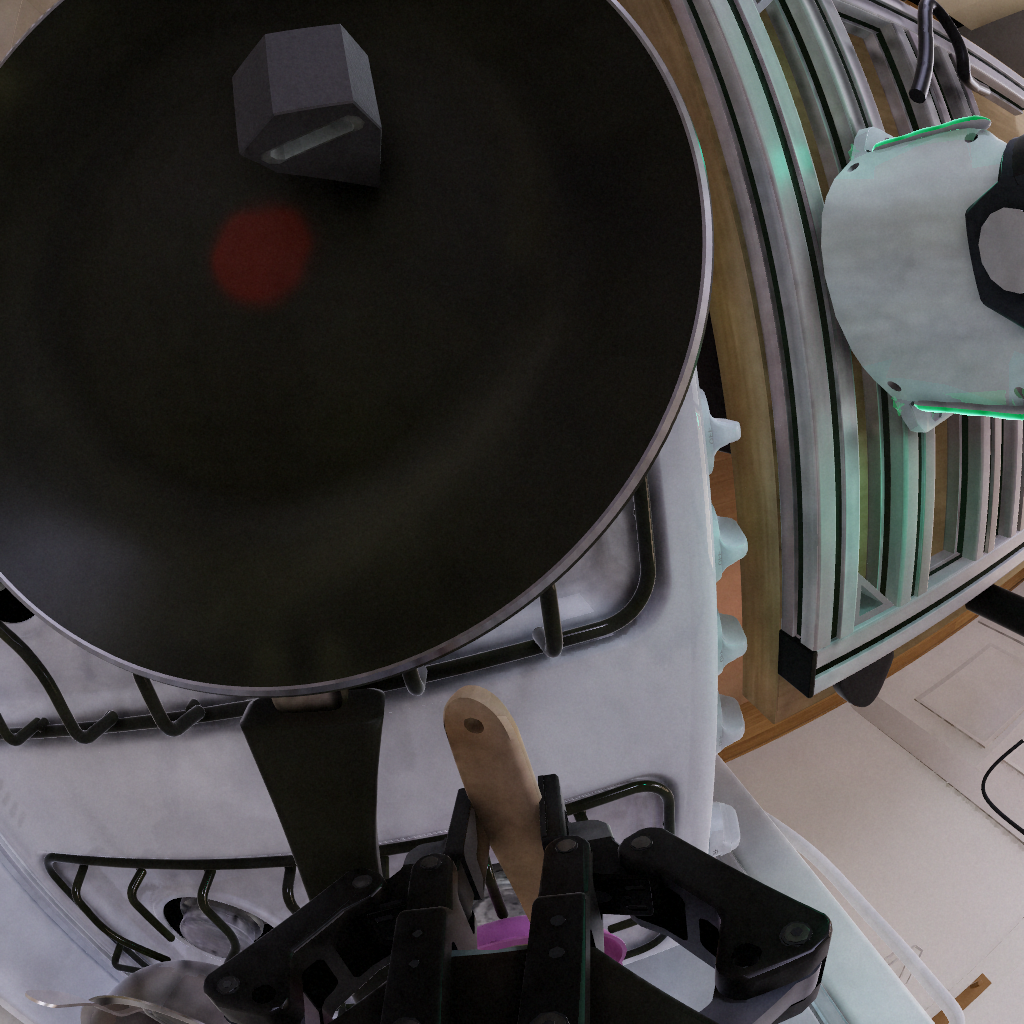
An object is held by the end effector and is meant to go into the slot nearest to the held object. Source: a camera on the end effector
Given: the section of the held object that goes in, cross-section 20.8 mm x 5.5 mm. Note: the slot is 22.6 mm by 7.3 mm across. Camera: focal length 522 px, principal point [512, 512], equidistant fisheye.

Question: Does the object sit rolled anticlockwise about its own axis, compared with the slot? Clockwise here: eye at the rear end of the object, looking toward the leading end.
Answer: Yes
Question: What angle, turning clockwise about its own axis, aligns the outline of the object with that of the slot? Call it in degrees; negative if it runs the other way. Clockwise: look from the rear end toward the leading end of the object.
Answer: 10
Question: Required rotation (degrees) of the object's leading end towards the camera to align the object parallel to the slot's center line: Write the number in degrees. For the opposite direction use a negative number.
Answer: 0
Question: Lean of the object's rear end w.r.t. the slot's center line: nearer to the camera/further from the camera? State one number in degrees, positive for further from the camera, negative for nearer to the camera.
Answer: 0
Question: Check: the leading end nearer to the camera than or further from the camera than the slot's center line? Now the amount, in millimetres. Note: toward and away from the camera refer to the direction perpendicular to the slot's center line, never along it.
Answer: 6.2 mm nearer
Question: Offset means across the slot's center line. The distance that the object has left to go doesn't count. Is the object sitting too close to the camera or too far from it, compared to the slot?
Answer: Too close
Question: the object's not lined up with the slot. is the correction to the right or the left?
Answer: to the left
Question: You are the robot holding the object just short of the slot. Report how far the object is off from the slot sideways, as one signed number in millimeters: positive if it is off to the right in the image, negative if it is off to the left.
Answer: +5.1 mm
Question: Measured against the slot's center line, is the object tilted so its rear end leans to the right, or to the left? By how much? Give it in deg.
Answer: 1° right
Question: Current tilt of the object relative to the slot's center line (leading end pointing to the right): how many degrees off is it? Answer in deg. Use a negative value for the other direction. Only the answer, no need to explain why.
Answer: -1
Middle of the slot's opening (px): [311, 140]
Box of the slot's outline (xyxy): [270, 120, 353, 159]
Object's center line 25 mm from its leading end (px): [490, 757]
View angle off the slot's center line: 61°
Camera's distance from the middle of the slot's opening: 14.3 cm
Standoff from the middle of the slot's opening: 147.8 mm
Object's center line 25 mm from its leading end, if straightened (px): [489, 757]
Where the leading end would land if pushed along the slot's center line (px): [330, 124]
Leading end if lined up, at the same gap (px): [446, 685]
